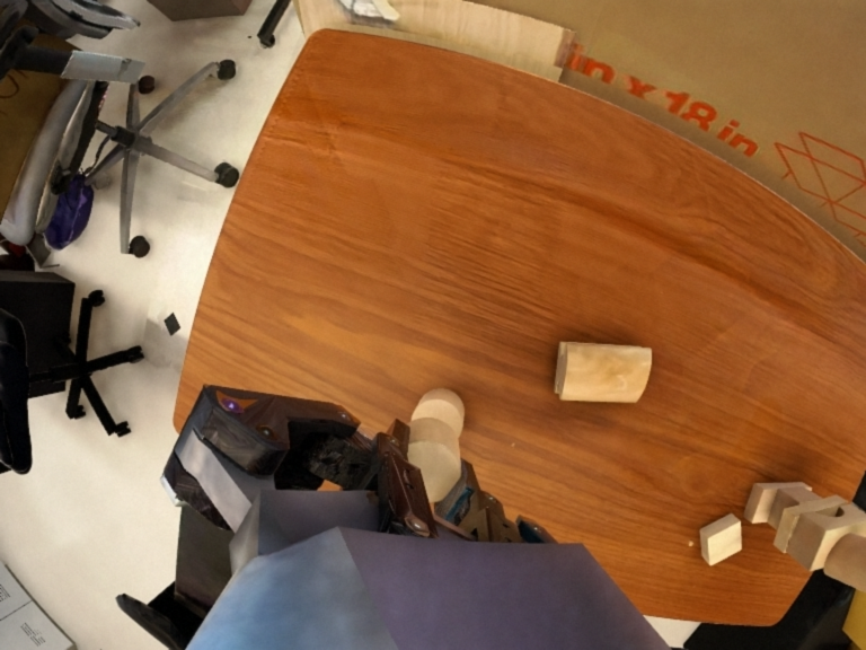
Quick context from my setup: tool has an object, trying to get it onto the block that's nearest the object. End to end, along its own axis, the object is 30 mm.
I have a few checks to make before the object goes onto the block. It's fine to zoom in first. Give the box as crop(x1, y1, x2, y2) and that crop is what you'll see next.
crop(350, 350, 490, 490)
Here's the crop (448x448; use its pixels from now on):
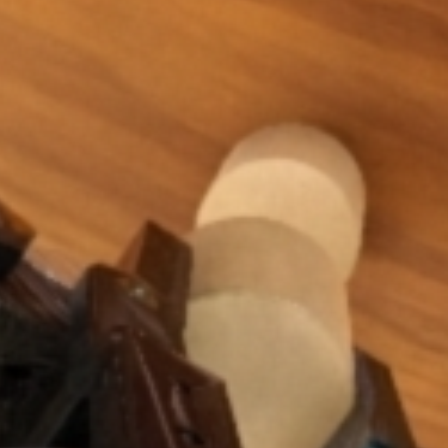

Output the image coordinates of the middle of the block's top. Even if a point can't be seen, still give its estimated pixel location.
(276,238)

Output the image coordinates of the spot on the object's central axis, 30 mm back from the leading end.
(239,397)

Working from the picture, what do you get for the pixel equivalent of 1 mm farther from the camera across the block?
5.5

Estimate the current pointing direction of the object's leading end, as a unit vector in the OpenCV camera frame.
[0.03, -0.09, 1.00]

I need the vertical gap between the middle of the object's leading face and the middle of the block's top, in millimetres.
35.6 mm

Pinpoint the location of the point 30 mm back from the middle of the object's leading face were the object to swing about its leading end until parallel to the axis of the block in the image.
(218,385)

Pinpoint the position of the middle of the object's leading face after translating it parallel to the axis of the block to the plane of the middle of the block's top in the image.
(274,239)

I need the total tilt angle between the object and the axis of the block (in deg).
6°
